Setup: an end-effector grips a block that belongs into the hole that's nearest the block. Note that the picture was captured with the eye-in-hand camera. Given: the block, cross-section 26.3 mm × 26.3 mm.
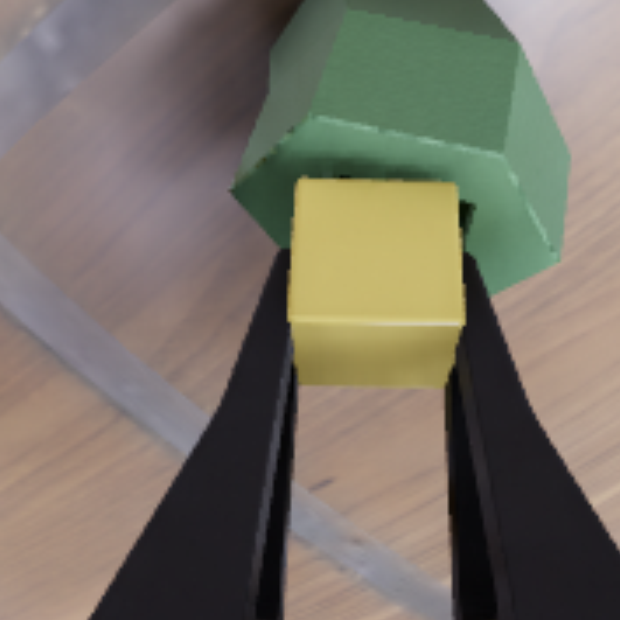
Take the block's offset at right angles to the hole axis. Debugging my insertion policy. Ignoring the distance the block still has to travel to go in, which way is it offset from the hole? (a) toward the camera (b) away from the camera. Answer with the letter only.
a
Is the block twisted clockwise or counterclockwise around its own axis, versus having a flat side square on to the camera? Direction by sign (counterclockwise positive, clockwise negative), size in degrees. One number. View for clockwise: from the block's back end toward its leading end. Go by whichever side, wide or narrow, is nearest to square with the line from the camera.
-2
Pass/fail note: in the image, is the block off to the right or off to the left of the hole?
Off to the left
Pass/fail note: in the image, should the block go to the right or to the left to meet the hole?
To the right
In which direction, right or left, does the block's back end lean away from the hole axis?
Right
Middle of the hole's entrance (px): (392, 230)
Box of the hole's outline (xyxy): [320, 170, 476, 281]
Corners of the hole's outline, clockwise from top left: (320, 170), (476, 203), (455, 281), (320, 252)
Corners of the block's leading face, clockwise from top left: (296, 175), (457, 179), (441, 260), (302, 257)
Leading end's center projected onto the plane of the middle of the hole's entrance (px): (379, 204)
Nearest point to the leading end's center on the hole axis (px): (387, 247)
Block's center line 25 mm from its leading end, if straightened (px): (341, 347)
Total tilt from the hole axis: 12°
